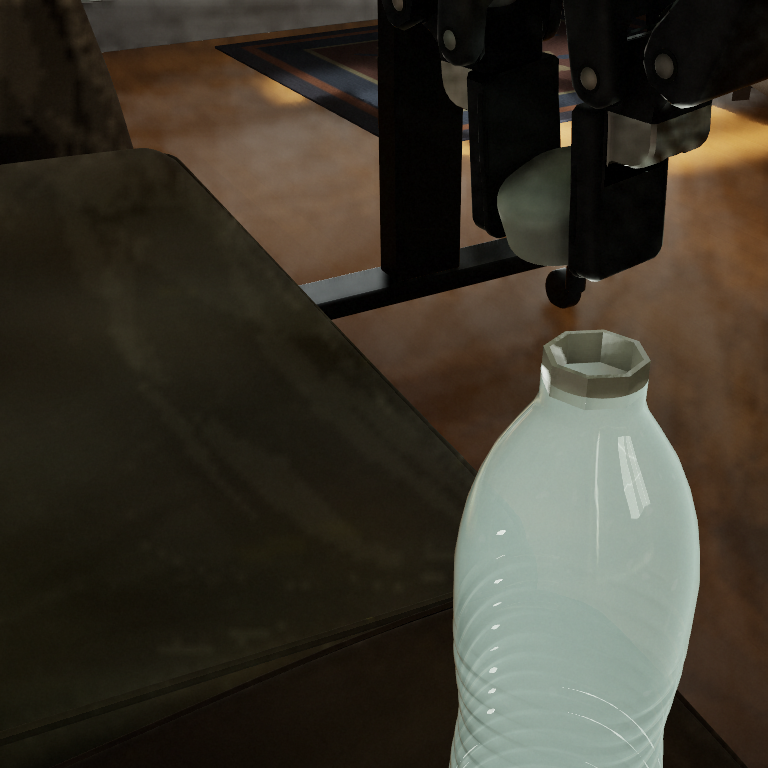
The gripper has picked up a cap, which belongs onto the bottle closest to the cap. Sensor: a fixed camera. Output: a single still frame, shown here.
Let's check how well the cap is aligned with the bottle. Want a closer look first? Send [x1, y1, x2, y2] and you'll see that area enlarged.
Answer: [418, 40, 768, 390]
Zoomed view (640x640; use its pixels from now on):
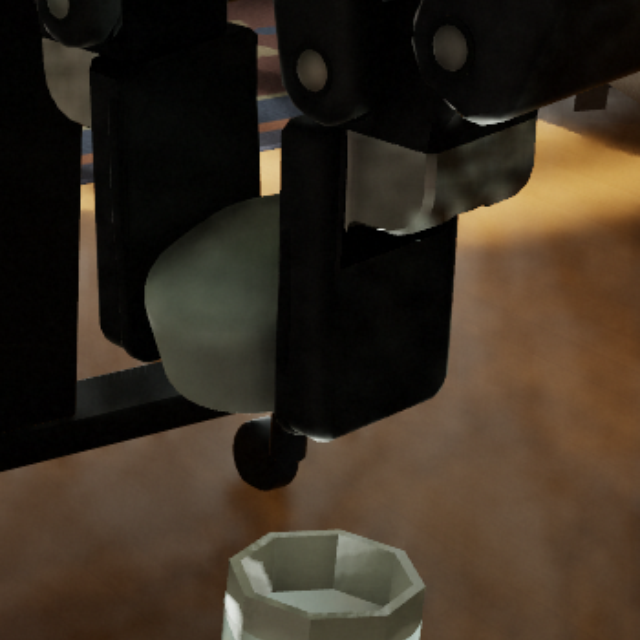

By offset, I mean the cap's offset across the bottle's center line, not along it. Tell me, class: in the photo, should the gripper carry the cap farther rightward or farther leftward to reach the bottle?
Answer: It should carry it farther rightward.

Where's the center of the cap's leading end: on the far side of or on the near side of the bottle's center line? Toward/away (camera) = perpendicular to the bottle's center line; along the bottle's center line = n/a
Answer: far side

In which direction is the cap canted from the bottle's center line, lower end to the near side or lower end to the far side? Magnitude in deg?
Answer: far side, 16.2°

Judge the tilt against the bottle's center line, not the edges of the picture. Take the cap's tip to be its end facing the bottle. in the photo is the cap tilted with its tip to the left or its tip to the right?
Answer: right

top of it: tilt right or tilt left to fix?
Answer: right
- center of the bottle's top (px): [325, 571]
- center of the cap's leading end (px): [280, 337]
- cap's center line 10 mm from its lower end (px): [263, 271]
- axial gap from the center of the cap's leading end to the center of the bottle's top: 28.2 mm
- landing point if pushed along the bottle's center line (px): [265, 539]
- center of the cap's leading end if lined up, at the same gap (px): [345, 364]
